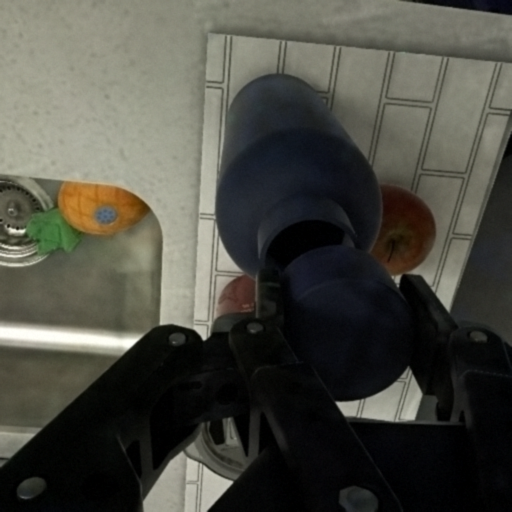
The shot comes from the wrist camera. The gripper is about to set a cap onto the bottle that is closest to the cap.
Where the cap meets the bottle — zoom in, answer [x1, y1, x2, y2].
[240, 130, 470, 360]
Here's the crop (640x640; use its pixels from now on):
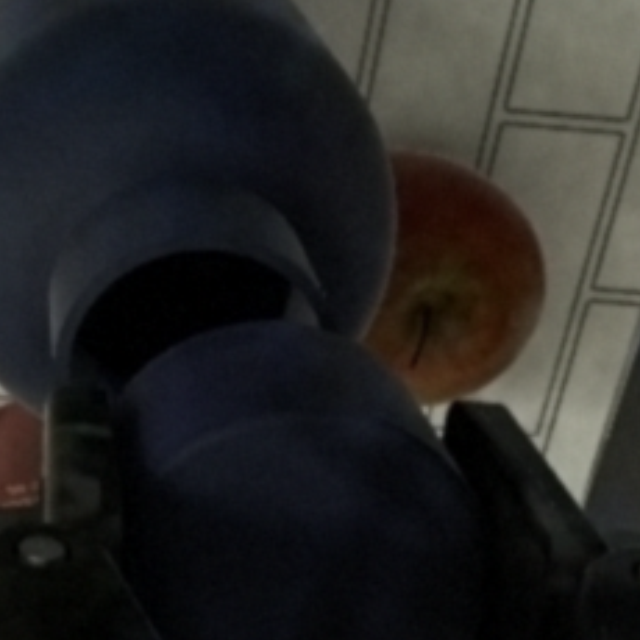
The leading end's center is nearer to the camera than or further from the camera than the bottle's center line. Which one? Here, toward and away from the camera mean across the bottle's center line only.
Further
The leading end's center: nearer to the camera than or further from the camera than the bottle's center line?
Further
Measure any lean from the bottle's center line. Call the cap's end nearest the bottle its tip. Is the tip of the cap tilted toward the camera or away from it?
away
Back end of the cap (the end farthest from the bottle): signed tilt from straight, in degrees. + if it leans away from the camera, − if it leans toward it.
-6°
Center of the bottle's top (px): [196, 367]
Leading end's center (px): [259, 479]
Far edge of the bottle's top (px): [229, 485]
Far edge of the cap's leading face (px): [297, 622]
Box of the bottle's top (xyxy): [54, 235, 340, 489]
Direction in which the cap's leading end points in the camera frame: [0.00, -0.36, 0.93]
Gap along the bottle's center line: 10.8 mm
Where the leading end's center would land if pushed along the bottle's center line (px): [246, 435]
